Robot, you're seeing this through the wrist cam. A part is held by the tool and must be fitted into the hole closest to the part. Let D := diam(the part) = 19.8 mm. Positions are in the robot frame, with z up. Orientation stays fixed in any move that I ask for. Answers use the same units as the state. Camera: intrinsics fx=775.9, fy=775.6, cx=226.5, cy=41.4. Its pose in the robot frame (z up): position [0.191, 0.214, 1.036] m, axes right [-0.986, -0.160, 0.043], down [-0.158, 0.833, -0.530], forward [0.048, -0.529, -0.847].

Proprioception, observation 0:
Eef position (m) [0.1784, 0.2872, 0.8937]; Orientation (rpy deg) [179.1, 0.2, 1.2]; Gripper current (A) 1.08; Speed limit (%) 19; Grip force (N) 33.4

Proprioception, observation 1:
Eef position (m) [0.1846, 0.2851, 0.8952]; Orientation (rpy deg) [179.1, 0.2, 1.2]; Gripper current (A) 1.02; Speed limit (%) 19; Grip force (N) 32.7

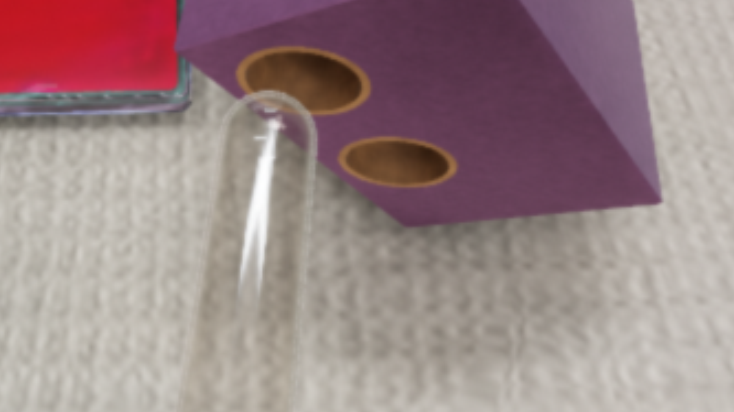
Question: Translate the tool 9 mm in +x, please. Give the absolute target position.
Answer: [0.1936, 0.2851, 0.8952]

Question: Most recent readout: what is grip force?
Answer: 32.7 N

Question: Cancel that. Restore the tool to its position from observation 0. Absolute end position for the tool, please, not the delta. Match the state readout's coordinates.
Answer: [0.1784, 0.2872, 0.8937]

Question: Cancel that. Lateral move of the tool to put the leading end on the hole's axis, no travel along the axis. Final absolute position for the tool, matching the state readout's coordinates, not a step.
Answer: [0.1788, 0.2851, 0.8937]
